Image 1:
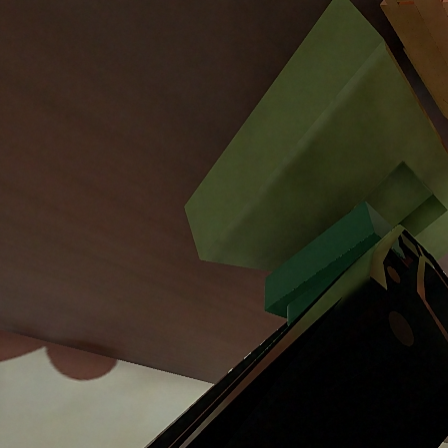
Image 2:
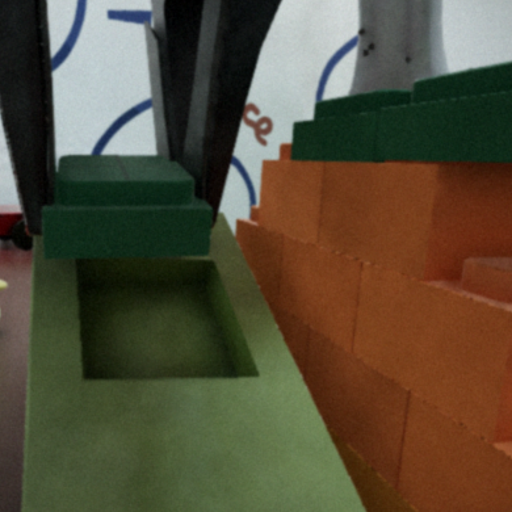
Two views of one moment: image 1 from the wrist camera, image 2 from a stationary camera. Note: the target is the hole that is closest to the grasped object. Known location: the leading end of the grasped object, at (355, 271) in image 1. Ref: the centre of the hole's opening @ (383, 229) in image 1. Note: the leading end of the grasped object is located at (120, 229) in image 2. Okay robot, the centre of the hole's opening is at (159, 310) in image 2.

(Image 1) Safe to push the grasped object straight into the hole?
Not yet. Swing the grasped object's tail end 11° right and 15° farther from the camera, pivoting on its leading end. Turn it 2° counterclockwise, as seen from its tail end. Shift the grasped object 13 mm right and 9 mm farther from the camera. Then push it straight in.
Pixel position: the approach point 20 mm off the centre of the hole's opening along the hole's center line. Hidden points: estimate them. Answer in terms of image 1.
(416, 283)
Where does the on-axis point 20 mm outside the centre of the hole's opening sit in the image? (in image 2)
(179, 237)
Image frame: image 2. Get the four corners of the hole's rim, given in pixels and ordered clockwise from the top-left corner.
(75, 255), (213, 260), (260, 377), (83, 380)
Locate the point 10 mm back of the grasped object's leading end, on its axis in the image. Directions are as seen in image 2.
(121, 185)
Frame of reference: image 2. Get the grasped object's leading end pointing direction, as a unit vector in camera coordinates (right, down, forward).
[-0.03, 0.94, 0.34]
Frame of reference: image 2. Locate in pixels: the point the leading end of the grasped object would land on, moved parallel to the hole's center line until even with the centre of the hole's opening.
(113, 270)
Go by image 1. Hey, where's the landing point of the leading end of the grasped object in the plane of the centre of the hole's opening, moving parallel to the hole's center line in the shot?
(337, 237)
